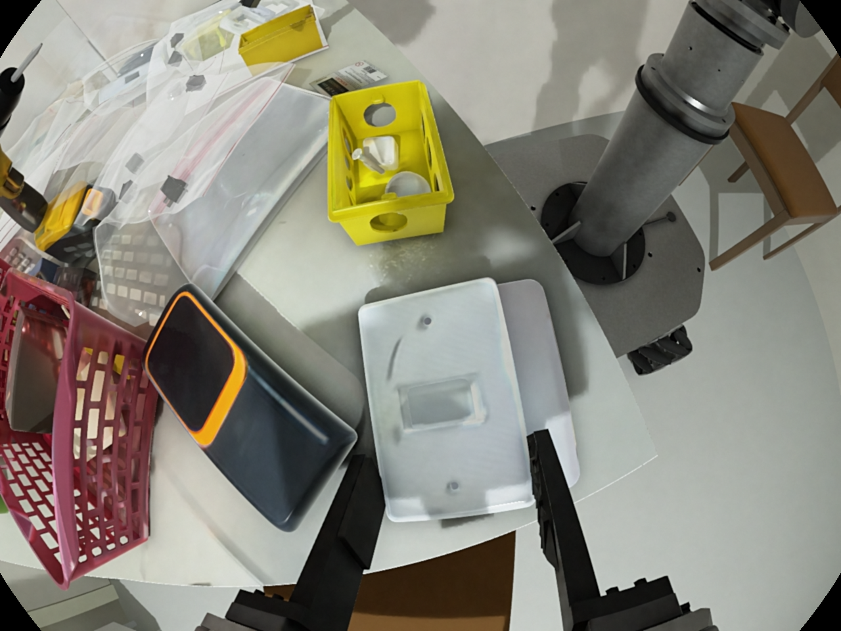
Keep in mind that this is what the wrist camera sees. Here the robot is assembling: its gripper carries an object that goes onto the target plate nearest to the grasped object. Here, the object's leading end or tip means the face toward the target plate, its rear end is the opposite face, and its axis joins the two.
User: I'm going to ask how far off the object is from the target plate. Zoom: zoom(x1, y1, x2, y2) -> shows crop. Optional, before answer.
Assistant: zoom(190, 90, 690, 590)
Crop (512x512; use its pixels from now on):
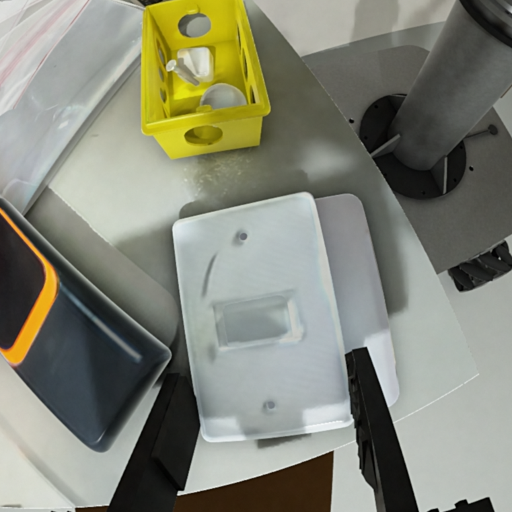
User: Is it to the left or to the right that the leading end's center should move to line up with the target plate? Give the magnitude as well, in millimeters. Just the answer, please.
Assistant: right, 30.4 mm
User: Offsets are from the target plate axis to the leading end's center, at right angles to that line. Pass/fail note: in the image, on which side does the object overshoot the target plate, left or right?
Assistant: Left
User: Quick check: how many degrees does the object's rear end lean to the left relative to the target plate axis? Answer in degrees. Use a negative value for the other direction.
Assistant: 8
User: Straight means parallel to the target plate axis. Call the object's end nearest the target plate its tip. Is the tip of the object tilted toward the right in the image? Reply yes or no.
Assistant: yes
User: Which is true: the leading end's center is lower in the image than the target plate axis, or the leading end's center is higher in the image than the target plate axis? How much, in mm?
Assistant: lower, 3.8 mm
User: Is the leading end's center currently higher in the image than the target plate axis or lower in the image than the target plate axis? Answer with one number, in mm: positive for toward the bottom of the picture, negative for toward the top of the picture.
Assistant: 3.8
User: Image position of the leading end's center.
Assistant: [258, 320]
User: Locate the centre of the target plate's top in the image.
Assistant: [321, 311]
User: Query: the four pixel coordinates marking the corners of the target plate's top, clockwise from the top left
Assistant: [235, 212], [359, 190], [401, 404], [272, 434]
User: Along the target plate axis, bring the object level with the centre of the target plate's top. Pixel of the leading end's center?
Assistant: [259, 320]
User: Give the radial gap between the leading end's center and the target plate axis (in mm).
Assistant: 30.7 mm
